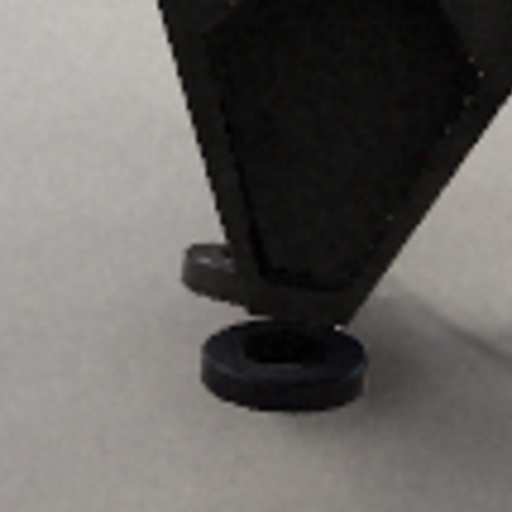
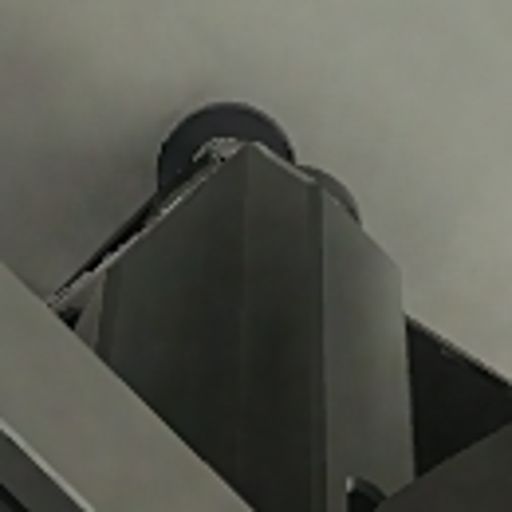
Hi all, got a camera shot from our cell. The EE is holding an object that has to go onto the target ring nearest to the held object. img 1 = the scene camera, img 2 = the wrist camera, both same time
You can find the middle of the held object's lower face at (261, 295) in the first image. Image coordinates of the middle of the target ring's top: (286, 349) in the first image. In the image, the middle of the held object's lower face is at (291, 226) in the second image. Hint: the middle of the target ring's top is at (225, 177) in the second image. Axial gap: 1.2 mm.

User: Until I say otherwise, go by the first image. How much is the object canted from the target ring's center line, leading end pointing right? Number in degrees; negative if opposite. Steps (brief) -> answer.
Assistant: Leading end at (261, 295)
10 mm back along its center line: (289, 129)
If it were straight, that would be at (272, 135)
The difference has a component of 16.8 px right
At about 17.67 px/mm, that's 16.8 / 17.67 = 1.0 mm
Its back end leans asin(1.0 / 10) = 6° that way, so its leading end points left
Final answer: -6
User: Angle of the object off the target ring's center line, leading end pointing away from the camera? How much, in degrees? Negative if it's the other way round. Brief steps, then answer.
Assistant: If it were straight, the object would be seen about 68° from end-on
It's seen about 80° from end-on
Its back end leans 80 - 68 = 12° away from the camera, so its leading end points toward the camera
Final answer: -12
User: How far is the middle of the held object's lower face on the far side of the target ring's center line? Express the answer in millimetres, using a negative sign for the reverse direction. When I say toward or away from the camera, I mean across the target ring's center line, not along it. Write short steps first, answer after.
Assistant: The first image: leading end at (261, 295), target ring at (286, 349)
The second image: leading end at (291, 226), target ring at (225, 177)
Let g be the gap along the axis, d the offset away from the first image's camera, and s the offset to the right in the first image
s ≈ -1.7 mm
In the first image it looks 3.1 mm out along the axis: 0.92 g + 0.39 d = 3.1
In the second image it looks 5.2 mm across the axis (right is positive): 0.86 d - 0.52 s = 5.2
Solving: g = 1.2 mm, d = 5.0 mm
Final answer: +5.0
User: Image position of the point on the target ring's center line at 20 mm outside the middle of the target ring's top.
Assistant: (310, 20)
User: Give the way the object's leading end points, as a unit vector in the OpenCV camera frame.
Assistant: [-0.19, 0.97, 0.11]
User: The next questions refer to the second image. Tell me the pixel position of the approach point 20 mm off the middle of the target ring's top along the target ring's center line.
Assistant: (194, 264)
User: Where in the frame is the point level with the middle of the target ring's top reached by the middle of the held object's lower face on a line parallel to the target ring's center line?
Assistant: (292, 221)
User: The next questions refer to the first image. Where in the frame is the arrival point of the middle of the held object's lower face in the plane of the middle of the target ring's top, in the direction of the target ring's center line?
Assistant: (259, 313)
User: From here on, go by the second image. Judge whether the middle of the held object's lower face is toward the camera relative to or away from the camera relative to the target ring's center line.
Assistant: away
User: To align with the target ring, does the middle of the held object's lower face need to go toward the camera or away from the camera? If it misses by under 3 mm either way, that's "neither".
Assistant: neither
